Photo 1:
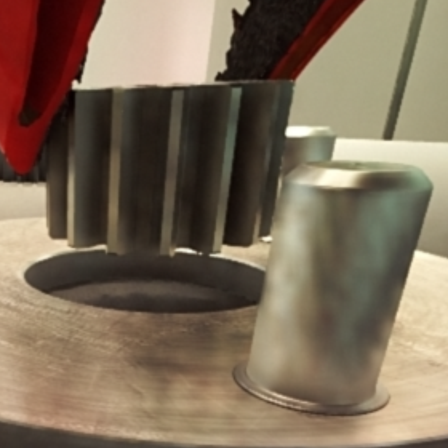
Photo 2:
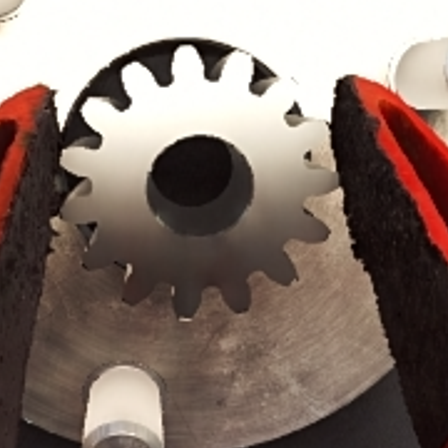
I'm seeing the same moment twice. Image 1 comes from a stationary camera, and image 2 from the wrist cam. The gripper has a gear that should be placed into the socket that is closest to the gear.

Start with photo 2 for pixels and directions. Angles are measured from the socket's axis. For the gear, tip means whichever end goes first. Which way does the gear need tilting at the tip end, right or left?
Left

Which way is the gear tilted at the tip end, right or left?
Right

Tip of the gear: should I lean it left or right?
Left.
